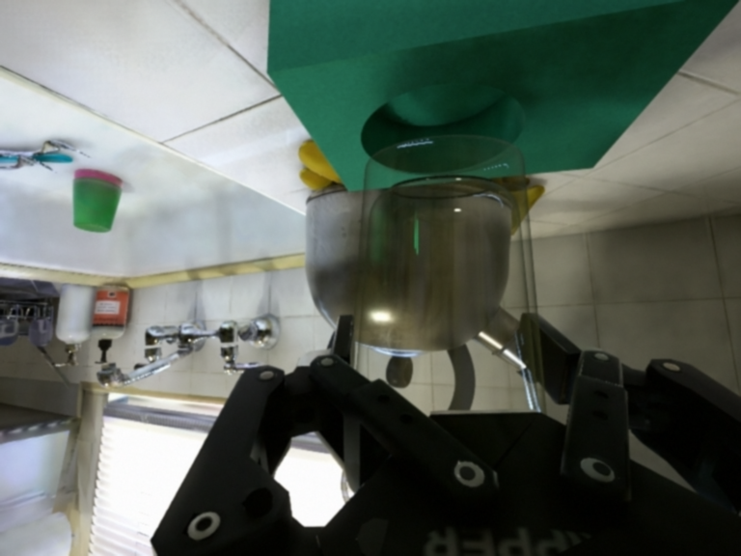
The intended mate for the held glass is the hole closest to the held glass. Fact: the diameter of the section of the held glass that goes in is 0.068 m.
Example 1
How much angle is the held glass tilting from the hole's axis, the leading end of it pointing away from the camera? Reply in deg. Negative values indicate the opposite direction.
-11
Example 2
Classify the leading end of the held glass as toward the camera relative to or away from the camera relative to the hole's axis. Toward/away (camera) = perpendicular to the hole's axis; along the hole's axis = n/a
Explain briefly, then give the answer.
Leading end at (440, 158), hole at (439, 138)
Gap along the axis ≈ 15.1 mm
Pushed straight in, it lands at (439, 125)
Its miss has a component of 12.4 px toward the camera
Scale that way ≈ 1.25 px/mm
Offset = 12.4 / 1.25 = 9.9 mm
So: Toward
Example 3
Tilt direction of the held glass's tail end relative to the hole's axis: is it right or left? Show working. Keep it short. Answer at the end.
Leading end at (440, 158)
50 mm back along its center line: (441, 278)
If it were straight, that would be at (445, 276)
The difference has a component of 4.6 px left
At about 2.49 px/mm, that's 4.6 / 2.49 = 1.8 mm
Its tail end leans asin(1.8 / 50) = 2° that way, so its leading end points right
So: Left
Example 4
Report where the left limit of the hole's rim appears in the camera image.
(362, 147)
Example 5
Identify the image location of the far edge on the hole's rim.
(440, 172)
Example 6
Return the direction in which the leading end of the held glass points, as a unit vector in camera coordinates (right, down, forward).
[-0.01, -1.00, -0.04]
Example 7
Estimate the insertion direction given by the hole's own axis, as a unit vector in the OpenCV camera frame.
[-0.01, -0.99, 0.16]
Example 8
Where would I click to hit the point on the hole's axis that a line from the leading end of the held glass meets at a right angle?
(440, 169)
